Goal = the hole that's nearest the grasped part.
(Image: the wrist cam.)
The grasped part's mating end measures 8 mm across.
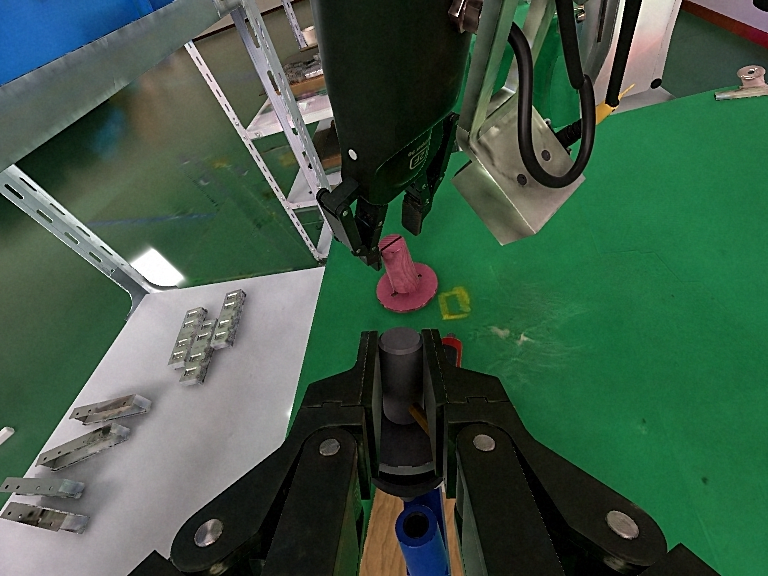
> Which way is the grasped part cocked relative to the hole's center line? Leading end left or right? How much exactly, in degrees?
left, 9.2 deg
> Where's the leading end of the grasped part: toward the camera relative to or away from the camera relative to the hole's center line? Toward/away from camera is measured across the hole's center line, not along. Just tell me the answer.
away
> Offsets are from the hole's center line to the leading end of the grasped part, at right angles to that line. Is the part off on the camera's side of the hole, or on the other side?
the other side
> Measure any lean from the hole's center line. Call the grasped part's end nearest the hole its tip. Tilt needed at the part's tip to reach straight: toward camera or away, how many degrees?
Toward, 9.4°
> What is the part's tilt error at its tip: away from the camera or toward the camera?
The tip is off by 9.4° away from the camera.
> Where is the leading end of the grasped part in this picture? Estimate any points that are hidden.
(407, 493)
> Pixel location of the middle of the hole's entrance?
(415, 524)
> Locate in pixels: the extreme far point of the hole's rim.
(412, 514)
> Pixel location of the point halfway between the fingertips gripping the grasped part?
(401, 353)
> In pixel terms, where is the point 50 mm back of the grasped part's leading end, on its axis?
(403, 406)
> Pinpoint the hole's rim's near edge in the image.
(419, 535)
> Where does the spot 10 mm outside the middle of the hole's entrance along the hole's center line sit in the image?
(410, 507)
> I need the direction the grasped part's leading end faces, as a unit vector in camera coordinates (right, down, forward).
[0.06, 0.89, 0.46]
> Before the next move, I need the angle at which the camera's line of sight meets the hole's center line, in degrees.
35.3 deg
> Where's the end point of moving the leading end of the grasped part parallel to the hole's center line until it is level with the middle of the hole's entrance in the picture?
(410, 502)
